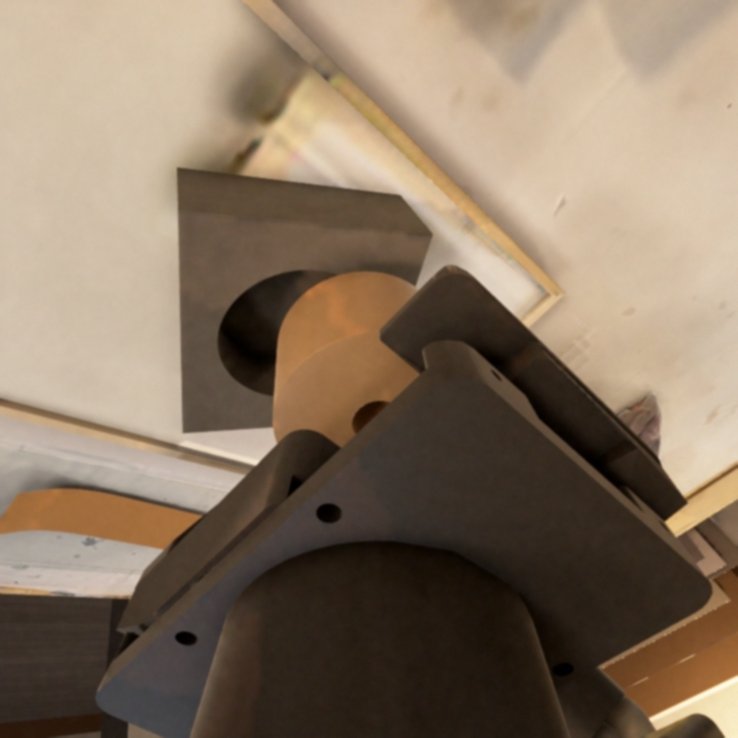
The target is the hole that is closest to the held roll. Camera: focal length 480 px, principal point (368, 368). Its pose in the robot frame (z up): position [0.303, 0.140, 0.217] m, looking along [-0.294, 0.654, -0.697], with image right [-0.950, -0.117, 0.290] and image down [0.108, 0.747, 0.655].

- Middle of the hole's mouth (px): (300, 340)
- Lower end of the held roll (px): (361, 349)
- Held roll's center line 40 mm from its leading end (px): (374, 407)
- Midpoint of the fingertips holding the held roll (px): (375, 387)
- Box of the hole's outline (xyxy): [217, 270, 376, 397]
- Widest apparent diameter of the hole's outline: 161 px
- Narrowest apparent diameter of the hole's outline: 124 px
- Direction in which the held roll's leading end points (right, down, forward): [-0.13, -0.54, 0.83]
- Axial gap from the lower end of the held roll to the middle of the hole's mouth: 18.0 mm
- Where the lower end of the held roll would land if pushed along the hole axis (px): (350, 323)
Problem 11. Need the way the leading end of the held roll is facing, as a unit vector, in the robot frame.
[-0.18, 0.15, -0.97]
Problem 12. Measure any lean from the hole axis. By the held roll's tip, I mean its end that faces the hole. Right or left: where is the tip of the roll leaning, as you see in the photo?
right
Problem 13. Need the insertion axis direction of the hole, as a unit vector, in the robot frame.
[0.00, 0.00, -1.00]
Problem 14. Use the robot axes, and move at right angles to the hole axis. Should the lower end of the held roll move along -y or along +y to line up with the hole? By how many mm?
+y, 6.8 mm
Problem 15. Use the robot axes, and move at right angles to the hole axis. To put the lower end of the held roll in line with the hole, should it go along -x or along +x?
+x
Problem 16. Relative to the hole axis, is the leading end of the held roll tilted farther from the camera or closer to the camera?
Farther
